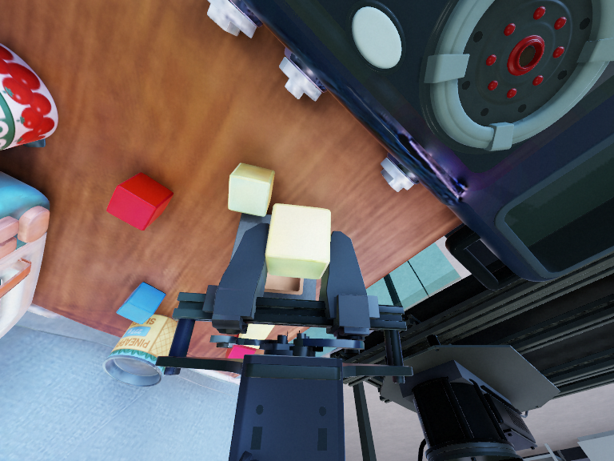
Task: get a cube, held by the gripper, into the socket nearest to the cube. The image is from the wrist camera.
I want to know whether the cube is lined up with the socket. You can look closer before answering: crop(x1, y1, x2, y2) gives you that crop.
crop(240, 230, 360, 350)
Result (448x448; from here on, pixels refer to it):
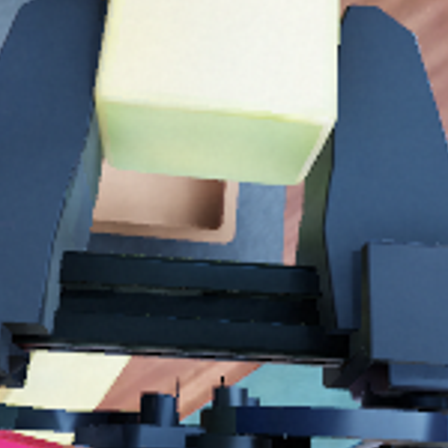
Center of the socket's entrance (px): [146, 141]
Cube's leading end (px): [212, 89]
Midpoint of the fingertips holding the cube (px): [220, 1]
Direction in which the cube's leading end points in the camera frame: [-0.09, 0.47, 0.88]
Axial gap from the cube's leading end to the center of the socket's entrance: 38.3 mm
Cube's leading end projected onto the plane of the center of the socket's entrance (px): [201, 166]

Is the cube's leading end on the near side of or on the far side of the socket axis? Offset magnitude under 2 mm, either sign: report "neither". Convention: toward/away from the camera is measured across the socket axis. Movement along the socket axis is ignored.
Near side

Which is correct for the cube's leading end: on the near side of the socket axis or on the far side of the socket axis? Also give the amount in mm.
Near side, 4.7 mm
